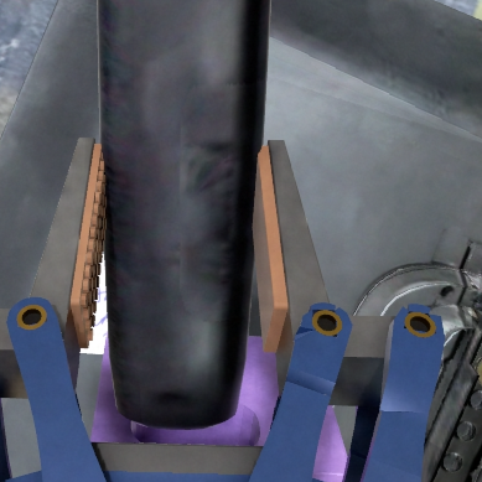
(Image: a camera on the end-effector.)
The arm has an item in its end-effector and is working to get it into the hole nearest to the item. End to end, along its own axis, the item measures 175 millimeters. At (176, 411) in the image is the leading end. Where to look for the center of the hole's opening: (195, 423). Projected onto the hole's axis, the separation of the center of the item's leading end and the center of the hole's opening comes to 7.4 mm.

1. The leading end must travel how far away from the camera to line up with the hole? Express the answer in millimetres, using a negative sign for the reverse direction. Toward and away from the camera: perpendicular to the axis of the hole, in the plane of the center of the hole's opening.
2.3
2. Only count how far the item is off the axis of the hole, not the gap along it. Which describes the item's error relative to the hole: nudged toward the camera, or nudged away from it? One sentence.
It's nudged toward the camera.
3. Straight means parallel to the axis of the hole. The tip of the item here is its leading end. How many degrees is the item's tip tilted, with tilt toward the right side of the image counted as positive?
2.3°
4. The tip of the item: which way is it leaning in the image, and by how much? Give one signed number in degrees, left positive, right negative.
-2.3°
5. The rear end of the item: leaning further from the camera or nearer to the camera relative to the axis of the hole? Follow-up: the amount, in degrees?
Further, 4.6°
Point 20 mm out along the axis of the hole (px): (199, 382)
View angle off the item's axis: 47.8°
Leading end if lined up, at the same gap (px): (196, 408)
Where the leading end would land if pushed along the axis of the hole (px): (175, 426)
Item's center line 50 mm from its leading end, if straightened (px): (184, 296)
